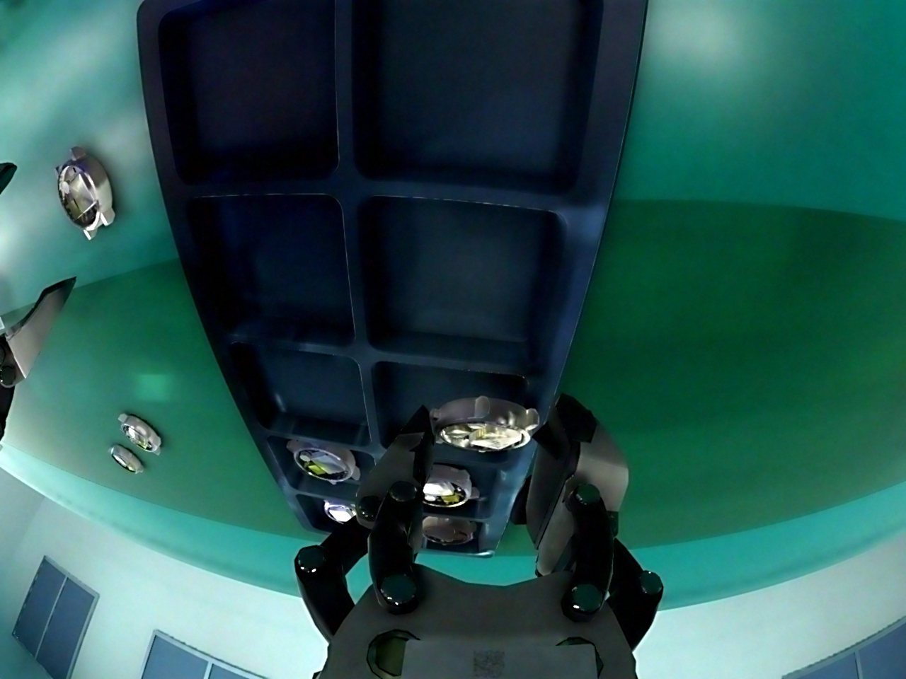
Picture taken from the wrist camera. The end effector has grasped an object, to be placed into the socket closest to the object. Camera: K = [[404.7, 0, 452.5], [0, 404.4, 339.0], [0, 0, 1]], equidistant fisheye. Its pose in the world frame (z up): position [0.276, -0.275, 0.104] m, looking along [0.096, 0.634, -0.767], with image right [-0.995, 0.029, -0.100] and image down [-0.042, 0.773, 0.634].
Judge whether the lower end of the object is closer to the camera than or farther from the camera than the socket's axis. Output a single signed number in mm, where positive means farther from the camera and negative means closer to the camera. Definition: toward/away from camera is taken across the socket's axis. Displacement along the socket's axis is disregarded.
-17.8
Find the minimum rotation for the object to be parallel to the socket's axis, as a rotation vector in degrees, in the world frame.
[18, 0, 0]
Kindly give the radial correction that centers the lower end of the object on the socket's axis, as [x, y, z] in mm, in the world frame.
[16.4, 16.6, 0.0]
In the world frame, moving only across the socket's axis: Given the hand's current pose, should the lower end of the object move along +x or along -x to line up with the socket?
+x
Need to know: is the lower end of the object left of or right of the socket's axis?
Right
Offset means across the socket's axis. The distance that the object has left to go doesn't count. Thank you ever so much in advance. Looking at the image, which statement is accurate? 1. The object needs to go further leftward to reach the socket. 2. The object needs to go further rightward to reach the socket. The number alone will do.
1
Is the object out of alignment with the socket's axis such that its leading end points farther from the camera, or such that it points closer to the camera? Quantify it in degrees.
Closer, 18.4 deg
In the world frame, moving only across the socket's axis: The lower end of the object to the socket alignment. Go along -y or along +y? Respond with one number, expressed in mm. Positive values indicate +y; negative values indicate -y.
+16.6
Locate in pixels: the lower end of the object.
(484, 414)
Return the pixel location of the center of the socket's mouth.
(446, 419)
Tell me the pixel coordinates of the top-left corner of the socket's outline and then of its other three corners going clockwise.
(370, 359), (531, 377), (507, 464), (381, 449)
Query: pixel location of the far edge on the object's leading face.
(480, 429)
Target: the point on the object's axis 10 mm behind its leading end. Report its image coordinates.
(483, 438)
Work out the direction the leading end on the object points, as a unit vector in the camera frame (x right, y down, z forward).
[0.09, -0.85, 0.53]
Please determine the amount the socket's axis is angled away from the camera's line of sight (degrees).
51.2 deg
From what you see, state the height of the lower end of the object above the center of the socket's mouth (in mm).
9.8 mm
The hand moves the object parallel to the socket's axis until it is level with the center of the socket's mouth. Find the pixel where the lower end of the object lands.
(485, 395)
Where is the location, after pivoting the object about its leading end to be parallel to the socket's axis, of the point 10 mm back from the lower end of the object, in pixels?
(483, 434)
